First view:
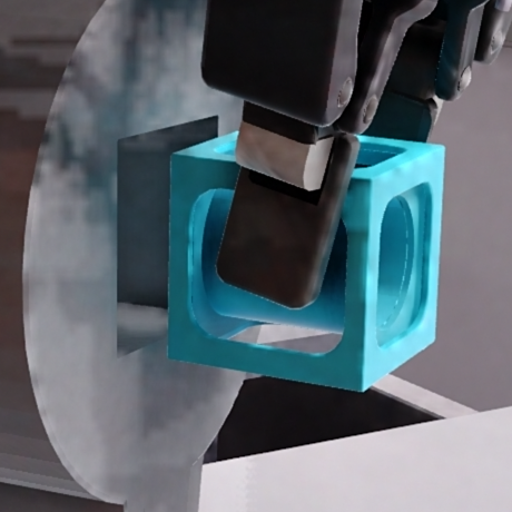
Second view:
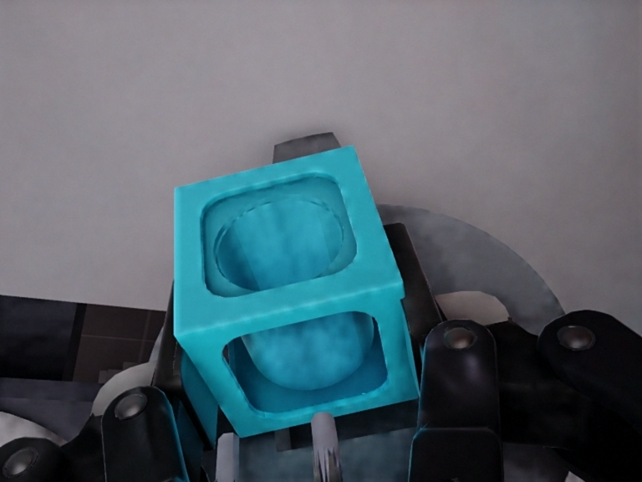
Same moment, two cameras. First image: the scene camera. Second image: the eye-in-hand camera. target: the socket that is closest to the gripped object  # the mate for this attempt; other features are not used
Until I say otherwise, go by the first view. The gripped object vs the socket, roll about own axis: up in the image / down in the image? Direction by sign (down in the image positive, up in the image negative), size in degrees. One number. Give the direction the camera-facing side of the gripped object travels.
1.4
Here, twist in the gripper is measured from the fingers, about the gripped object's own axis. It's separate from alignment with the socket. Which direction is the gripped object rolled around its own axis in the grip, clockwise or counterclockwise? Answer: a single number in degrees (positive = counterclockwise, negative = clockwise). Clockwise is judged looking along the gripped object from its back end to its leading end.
2.3
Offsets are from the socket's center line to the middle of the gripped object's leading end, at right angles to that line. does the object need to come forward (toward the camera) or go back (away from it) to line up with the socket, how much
forward, 9.3 mm
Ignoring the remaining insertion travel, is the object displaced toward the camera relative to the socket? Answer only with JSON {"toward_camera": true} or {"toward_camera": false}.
{"toward_camera": false}
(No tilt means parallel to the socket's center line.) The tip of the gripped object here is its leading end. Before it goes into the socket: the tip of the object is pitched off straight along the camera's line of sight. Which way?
Toward the lens
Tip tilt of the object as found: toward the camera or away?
As found, the tip is tilted 1.6° toward the camera.
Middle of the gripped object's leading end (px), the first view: [213, 237]
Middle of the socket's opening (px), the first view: [169, 232]
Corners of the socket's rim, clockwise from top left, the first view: [117, 139], [218, 107], [215, 315], [116, 365]
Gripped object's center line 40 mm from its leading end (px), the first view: [384, 262]
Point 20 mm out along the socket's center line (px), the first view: [253, 243]
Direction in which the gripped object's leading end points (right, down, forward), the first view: [-0.91, -0.13, 0.40]
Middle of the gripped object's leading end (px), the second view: [314, 343]
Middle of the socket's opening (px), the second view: [351, 355]
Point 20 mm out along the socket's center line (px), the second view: [341, 313]
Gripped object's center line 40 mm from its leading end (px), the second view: [278, 243]
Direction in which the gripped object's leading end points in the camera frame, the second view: [0.18, 0.67, 0.71]
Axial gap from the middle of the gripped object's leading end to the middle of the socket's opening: 6.1 mm
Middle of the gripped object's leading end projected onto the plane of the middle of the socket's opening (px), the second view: [317, 355]
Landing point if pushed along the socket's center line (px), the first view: [188, 234]
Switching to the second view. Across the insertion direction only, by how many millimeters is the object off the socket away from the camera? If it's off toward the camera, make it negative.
+2.8 mm
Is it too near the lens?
No
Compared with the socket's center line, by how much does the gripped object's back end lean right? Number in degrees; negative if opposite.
-1.3
